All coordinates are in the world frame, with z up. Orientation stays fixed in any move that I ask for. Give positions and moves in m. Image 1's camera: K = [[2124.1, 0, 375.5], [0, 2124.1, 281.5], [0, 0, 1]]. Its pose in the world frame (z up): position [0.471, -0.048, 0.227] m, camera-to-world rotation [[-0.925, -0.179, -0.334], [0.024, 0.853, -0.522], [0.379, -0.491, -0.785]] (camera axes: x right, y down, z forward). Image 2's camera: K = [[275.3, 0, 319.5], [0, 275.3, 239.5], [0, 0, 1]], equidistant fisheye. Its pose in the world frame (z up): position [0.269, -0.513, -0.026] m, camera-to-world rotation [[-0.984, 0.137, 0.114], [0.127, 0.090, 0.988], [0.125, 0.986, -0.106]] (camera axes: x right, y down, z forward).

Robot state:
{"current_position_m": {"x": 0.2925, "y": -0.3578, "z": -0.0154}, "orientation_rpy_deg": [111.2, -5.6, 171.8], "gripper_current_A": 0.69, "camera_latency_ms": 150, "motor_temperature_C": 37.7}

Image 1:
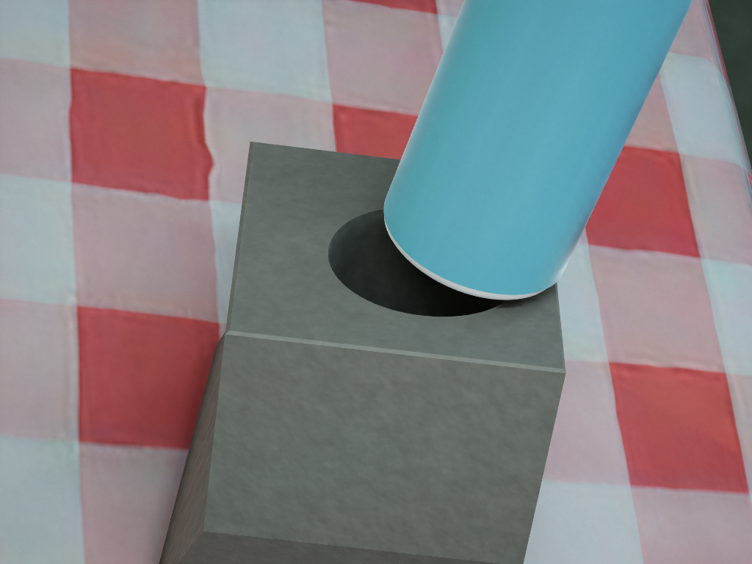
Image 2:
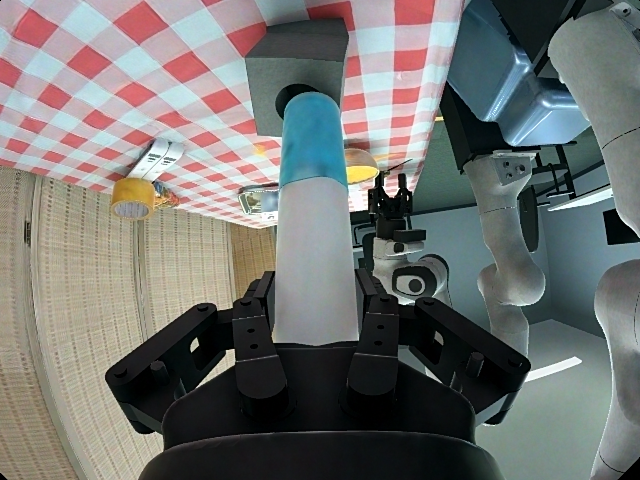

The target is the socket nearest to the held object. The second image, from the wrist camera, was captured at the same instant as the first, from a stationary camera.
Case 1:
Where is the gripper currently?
{"x": 0.2925, "y": -0.3578, "z": -0.0154}
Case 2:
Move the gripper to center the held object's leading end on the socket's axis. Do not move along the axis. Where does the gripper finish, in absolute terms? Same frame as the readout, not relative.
{"x": 0.3022, "y": -0.3584, "z": -0.0180}
